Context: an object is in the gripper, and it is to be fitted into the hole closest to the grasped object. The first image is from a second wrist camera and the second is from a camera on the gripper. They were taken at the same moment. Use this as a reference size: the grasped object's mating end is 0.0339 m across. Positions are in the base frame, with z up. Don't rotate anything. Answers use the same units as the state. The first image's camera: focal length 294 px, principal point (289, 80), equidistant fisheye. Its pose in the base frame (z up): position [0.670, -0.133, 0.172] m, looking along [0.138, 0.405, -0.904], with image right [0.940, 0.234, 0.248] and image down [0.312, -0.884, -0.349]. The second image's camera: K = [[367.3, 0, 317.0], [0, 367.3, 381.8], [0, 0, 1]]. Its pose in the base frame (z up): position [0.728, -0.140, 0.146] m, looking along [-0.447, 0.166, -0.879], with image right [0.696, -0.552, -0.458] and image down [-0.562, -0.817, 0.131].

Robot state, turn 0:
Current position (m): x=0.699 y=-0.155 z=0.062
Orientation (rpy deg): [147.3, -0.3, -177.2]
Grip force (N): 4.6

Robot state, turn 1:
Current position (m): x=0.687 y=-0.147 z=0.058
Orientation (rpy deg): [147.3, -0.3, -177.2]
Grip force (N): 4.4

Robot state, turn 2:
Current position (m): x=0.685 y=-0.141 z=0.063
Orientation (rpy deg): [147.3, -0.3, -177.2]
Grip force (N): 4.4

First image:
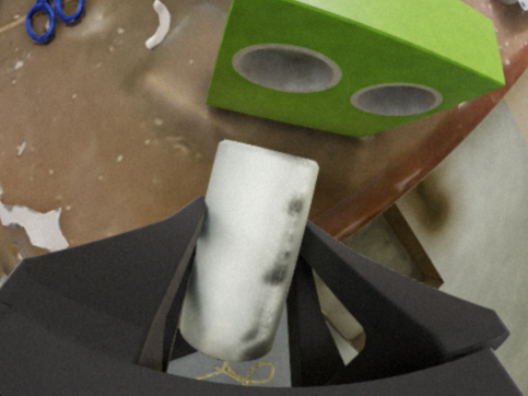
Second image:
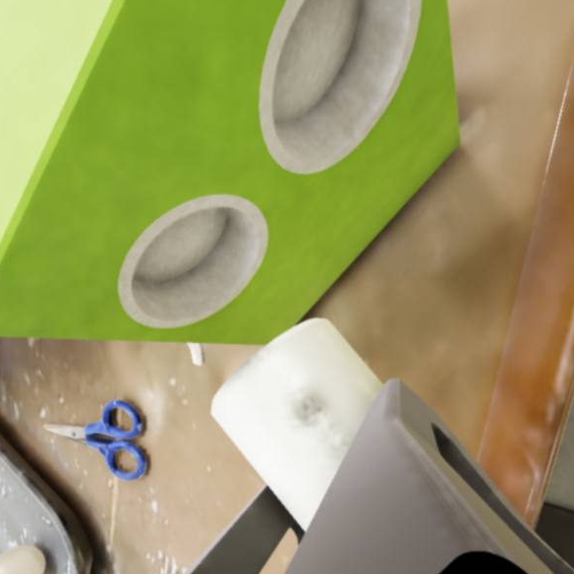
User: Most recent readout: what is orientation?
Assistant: [147.3, -0.3, -177.2]
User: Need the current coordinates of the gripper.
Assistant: x=0.685 y=-0.141 z=0.063
